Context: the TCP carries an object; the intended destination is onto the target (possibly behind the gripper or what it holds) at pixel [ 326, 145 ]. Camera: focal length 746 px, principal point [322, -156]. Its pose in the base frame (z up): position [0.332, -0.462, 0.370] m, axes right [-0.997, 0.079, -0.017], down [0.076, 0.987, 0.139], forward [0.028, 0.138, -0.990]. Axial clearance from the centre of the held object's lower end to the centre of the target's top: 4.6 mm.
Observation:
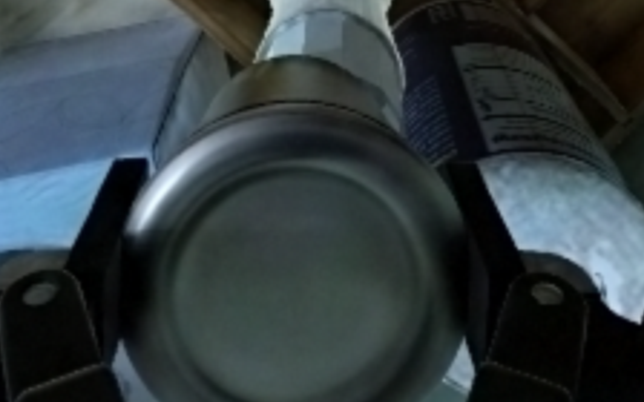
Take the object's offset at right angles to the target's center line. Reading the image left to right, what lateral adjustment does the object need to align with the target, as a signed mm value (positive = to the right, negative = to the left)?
+8.3 mm
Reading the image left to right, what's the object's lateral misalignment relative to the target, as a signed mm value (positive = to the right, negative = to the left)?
-8.3 mm
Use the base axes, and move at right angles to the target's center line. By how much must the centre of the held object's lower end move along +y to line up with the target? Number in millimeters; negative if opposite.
2.9
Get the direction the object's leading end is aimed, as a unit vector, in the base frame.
[0.07, 0.11, -0.99]
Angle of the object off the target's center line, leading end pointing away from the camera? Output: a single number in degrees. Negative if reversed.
7
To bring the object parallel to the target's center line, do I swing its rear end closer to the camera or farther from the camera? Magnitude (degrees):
7° farther
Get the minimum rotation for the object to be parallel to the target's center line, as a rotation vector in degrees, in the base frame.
[-6, 4, 0]
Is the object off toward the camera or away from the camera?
toward the camera
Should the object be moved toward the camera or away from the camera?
away from the camera
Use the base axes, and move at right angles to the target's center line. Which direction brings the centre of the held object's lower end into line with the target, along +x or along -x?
-x
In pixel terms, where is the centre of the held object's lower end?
[294, 146]
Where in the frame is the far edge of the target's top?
[321, 219]
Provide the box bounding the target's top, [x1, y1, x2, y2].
[246, 69, 406, 218]
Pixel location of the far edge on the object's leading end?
[289, 239]
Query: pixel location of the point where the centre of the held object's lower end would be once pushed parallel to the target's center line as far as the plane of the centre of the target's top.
[295, 136]
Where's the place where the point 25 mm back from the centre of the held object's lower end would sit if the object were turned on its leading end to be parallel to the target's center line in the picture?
[288, 206]
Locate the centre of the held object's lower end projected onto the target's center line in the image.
[326, 154]
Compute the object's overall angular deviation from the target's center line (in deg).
7
